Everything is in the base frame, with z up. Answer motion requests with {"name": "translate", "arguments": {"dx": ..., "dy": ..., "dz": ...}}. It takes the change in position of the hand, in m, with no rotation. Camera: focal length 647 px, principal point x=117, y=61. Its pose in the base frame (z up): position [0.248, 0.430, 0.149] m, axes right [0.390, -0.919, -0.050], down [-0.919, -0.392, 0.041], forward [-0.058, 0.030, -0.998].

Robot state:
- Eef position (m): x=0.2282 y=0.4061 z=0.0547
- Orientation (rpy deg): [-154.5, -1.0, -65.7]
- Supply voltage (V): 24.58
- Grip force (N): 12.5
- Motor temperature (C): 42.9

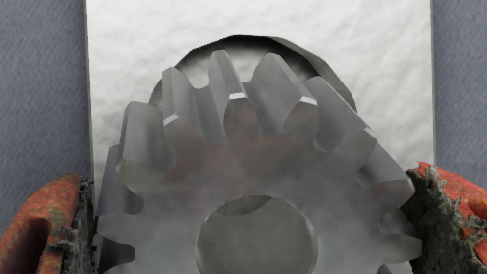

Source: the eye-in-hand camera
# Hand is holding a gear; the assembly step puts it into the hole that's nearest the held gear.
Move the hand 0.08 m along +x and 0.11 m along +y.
{"name": "translate", "arguments": {"dx": 0.0800, "dy": 0.1100, "dz": 0.0000}}
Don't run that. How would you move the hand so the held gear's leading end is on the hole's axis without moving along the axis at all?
{"name": "translate", "arguments": {"dx": 0.0034, "dy": -0.0046, "dz": 0.0000}}
